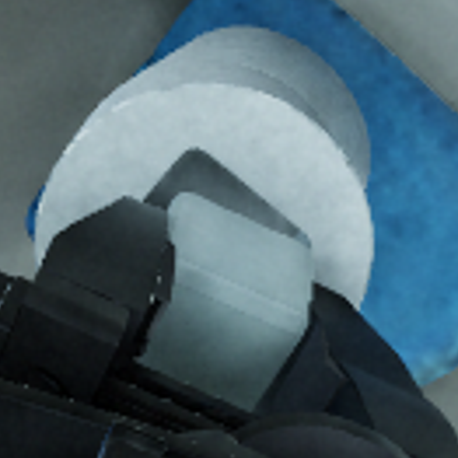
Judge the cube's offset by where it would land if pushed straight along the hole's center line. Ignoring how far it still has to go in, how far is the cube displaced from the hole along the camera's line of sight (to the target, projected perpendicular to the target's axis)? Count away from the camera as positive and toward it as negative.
+3 mm
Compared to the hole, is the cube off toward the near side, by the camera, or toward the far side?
Toward the far side, 3 mm.
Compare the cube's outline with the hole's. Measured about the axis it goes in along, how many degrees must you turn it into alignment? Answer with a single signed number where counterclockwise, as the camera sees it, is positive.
-15 degrees
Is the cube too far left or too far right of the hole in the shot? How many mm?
Right, 2 mm
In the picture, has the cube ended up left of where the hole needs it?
No
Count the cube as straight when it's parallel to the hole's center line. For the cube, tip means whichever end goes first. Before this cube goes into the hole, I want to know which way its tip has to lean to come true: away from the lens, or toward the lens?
Away from the lens
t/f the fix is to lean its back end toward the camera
true
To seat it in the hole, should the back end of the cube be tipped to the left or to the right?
right
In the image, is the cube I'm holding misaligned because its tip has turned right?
Yes
